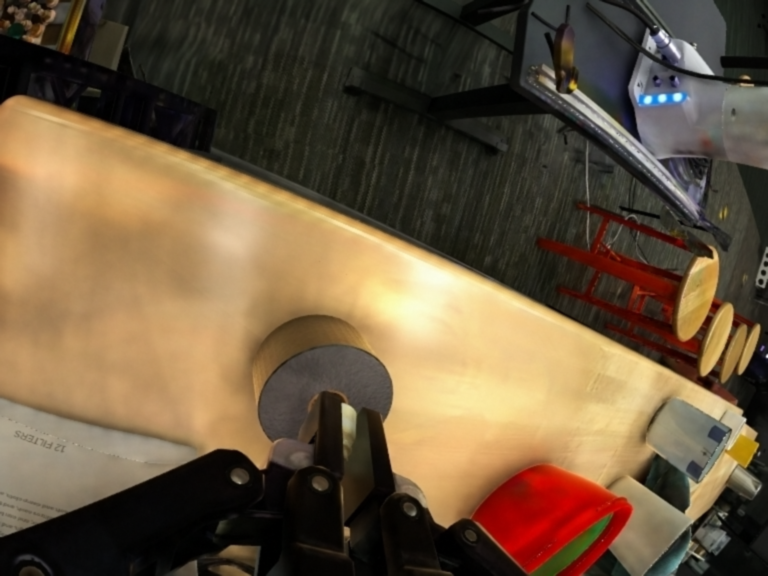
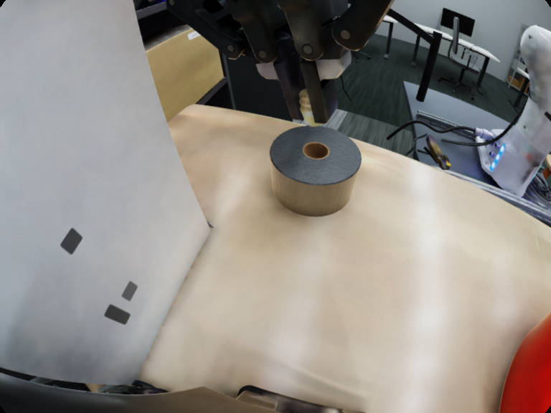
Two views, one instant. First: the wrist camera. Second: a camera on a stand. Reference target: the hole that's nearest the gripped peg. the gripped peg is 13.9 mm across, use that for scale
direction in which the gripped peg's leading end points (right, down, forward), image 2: [0.38, 0.42, 0.82]
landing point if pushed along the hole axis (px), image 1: [327, 388]

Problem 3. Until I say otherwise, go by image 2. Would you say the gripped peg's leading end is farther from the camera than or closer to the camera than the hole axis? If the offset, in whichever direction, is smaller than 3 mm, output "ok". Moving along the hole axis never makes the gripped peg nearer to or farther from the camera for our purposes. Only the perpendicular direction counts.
farther

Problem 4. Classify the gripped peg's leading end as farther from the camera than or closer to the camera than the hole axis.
farther
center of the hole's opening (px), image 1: [328, 407]

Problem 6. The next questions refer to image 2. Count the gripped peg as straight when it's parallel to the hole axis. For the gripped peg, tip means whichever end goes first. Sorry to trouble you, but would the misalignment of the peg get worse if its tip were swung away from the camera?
Yes
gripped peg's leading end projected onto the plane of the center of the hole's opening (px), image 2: [314, 141]
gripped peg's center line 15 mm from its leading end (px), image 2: [309, 100]
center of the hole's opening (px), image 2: [316, 150]
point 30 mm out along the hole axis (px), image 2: [319, 107]
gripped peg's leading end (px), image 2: [316, 119]
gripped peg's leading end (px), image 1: [338, 414]
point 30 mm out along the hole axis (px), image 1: [349, 456]

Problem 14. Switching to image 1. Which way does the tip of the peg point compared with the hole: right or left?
Right

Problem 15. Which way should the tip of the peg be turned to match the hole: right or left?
Left
